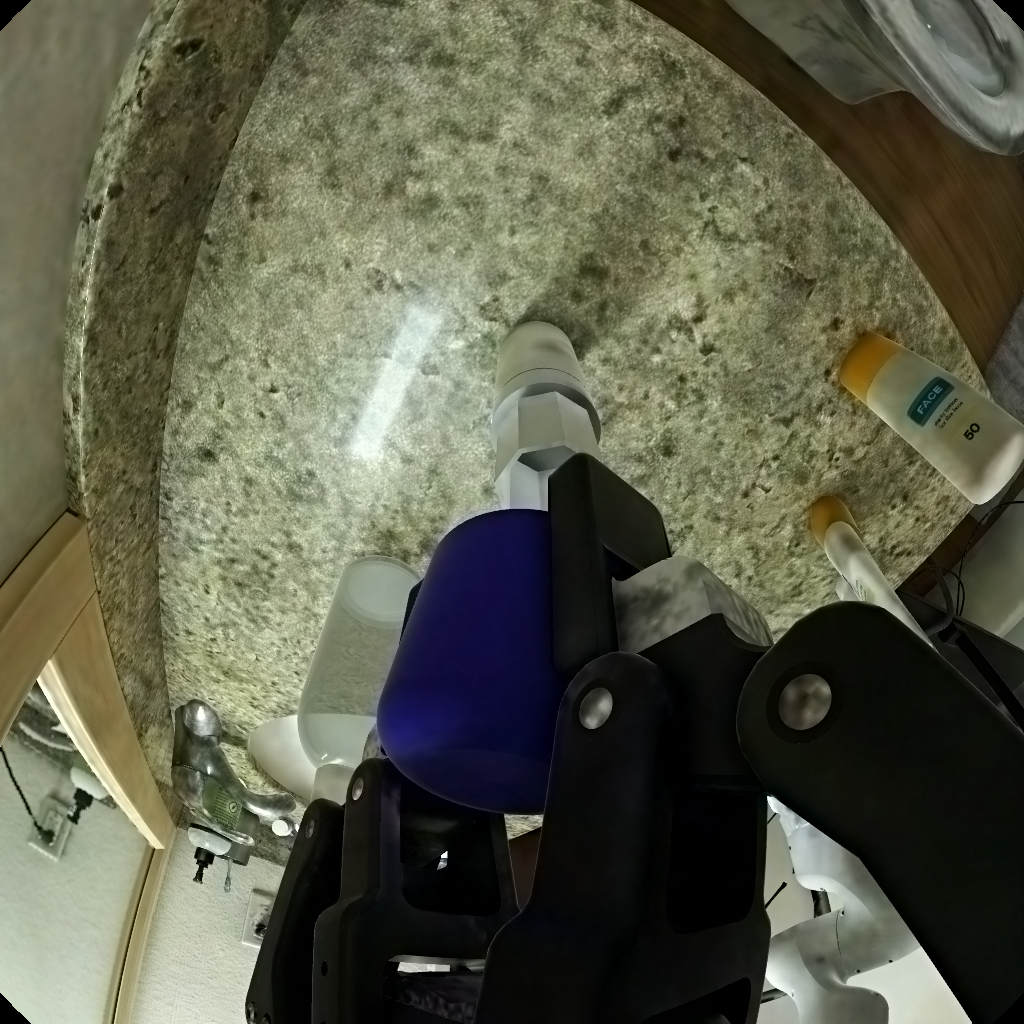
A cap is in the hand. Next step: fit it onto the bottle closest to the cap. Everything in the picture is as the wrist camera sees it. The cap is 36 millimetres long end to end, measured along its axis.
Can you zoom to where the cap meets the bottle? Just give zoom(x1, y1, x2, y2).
zoom(240, 270, 800, 830)
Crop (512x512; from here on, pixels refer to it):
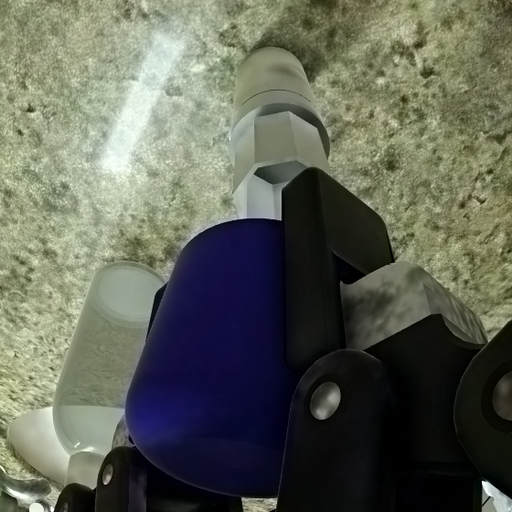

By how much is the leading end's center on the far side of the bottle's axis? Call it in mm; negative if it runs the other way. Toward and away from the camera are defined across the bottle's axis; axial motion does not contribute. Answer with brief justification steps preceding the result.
Leading end at [264, 294], bottle at [286, 202]
Gap along the axis ≈ 44.8 mm
Pushed straight on, it lands at [260, 176]
Its miss has a component of 28.0 px towards the camera
Scale that way ≈ 3.03 px/mm
Offset = 28.0 / 3.03 = 9.2 mm
So: -9.2

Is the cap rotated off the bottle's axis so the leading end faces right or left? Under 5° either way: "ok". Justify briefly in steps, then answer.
Leading end at [264, 294]
30 mm back along its center line: [240, 434]
If it were straight, that would be at [267, 436]
The difference has a component of 26.6 px left
At about 6.74 px/mm, that's 26.6 / 6.74 = 3.9 mm
Its back end leans asin(3.9 / 30) = 7° that way, so its leading end points right
So: Right

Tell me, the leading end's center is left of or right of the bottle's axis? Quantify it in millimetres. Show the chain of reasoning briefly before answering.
Leading end at [264, 294], bottle at [286, 202]
Gap along the axis ≈ 44.8 mm
Pushed straight on, it lands at [260, 176]
Its miss has a component of 23.2 px left
Scale that way ≈ 3.58 px/mm
Offset = 23.2 / 3.58 = 6.5 mm
So: Left, 6.5 mm
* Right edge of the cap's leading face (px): [358, 296]
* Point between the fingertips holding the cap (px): [261, 253]
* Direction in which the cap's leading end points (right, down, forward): [0.14, -0.58, 0.80]
